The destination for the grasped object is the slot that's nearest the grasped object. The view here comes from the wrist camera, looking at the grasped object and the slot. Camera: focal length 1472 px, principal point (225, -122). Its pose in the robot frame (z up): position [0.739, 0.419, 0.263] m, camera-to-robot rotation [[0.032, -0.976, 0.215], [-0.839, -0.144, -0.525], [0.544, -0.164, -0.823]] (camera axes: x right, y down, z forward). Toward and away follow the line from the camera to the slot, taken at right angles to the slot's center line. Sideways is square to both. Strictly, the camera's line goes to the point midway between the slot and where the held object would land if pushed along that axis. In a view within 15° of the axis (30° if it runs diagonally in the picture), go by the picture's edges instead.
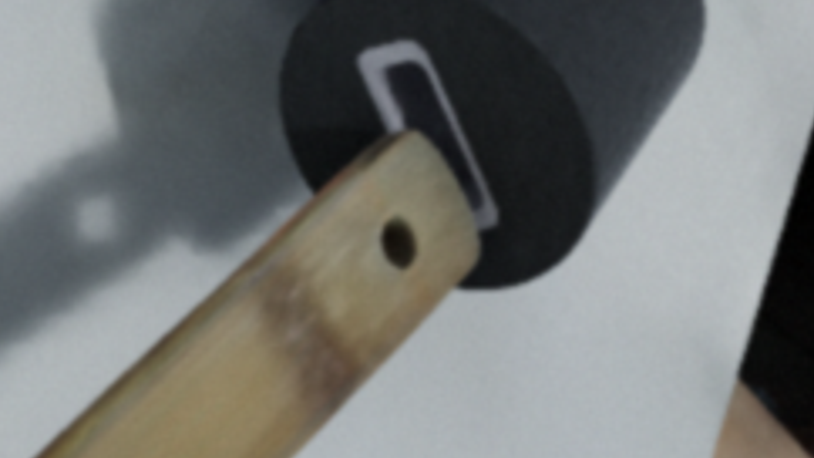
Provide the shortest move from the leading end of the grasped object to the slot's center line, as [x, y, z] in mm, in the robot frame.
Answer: [6.6, 4.0, 0.2]

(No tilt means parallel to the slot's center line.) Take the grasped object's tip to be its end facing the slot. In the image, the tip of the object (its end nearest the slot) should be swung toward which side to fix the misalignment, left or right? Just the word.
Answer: left

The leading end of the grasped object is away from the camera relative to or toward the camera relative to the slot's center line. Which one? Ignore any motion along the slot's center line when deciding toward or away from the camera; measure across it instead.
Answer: away

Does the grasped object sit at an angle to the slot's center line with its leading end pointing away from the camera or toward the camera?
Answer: toward

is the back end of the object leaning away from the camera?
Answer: yes

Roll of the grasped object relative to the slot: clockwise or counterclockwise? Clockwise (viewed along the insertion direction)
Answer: counterclockwise

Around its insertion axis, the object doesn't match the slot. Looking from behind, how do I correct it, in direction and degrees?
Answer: Clockwise by 5°

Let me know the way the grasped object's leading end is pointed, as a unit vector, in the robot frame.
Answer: [0.52, -0.84, -0.18]

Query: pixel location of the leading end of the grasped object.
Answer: (444, 183)

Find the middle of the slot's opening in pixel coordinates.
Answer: (427, 138)

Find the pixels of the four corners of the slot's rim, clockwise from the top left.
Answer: (367, 70), (421, 57), (488, 208), (433, 217)

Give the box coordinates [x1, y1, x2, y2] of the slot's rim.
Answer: [367, 57, 488, 217]

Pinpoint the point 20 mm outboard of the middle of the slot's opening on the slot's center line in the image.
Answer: (371, 199)

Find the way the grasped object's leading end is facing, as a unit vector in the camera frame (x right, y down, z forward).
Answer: [0.62, -0.35, 0.70]

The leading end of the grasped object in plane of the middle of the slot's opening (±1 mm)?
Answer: yes

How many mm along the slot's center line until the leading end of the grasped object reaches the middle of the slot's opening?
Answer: 1 mm

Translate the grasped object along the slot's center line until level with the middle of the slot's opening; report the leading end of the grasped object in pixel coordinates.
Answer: (445, 181)

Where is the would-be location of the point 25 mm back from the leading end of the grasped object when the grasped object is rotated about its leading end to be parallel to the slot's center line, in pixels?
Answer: (374, 264)
